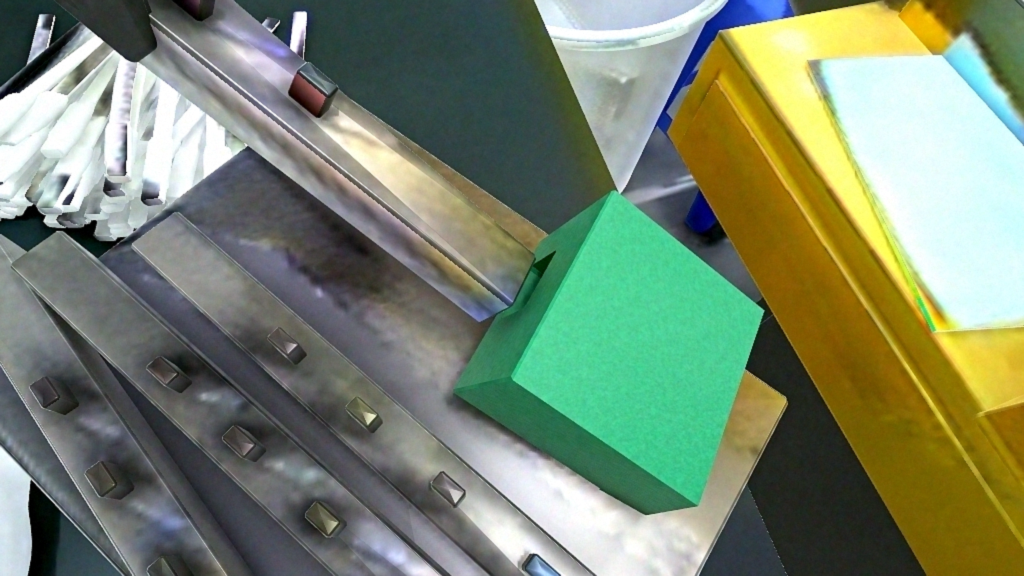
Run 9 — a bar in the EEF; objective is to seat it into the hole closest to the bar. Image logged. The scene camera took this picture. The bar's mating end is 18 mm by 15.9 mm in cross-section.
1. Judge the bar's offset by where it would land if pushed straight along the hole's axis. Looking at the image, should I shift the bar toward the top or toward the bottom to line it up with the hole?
Shift it toward the top of the image.
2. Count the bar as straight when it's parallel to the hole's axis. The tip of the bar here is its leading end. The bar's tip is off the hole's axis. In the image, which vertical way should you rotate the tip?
Up
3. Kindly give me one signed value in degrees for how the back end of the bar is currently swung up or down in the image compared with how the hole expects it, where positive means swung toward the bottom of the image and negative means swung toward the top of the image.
-3°
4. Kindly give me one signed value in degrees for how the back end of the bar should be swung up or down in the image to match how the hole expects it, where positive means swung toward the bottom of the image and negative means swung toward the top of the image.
+3°
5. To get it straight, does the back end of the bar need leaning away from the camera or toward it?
Away from the camera
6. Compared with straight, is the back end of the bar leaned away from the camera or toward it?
Toward the camera
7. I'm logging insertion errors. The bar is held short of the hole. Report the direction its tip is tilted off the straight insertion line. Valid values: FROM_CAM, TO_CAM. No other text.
FROM_CAM
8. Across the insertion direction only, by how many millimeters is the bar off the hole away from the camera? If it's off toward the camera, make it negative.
-3.2 mm
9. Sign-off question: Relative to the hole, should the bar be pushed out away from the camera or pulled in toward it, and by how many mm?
Out away from the camera, 3.2 mm
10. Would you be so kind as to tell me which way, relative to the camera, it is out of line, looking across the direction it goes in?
Toward the camera
